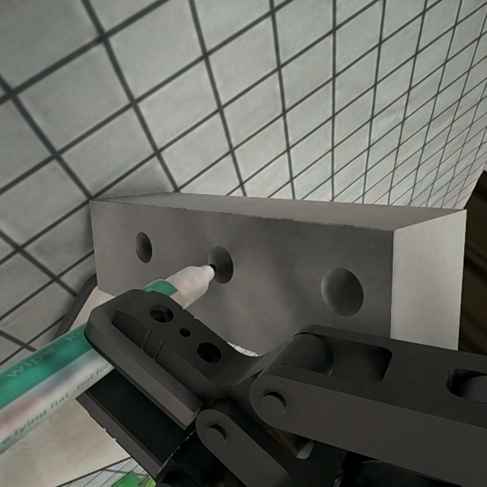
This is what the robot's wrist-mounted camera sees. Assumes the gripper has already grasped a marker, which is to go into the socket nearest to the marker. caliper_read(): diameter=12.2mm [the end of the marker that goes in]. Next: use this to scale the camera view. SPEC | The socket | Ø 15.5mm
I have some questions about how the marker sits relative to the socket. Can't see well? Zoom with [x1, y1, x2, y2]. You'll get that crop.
[100, 210, 260, 370]
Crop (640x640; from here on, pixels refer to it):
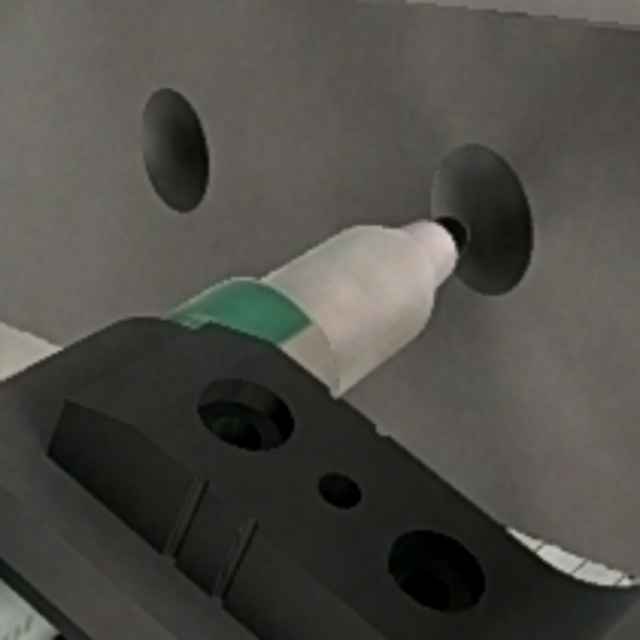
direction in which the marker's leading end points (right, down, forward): [0.44, -0.29, 0.85]
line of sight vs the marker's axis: 36°
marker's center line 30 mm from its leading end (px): (295,341)
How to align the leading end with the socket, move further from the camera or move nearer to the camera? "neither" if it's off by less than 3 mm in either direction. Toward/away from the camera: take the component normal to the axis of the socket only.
neither
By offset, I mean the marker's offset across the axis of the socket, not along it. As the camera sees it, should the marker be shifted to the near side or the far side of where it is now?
the near side
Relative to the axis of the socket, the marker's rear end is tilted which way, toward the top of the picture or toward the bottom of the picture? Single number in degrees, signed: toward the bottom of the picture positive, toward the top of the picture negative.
11
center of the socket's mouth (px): (480,219)
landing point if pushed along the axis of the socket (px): (467,225)
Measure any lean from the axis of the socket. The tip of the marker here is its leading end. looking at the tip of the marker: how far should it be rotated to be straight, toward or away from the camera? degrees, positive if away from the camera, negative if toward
-17°
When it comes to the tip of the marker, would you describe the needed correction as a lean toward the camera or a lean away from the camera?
Toward
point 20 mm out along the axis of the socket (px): (319,261)
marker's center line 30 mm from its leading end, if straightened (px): (212,291)
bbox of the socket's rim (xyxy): [431, 143, 533, 295]
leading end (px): (464,226)
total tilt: 20°
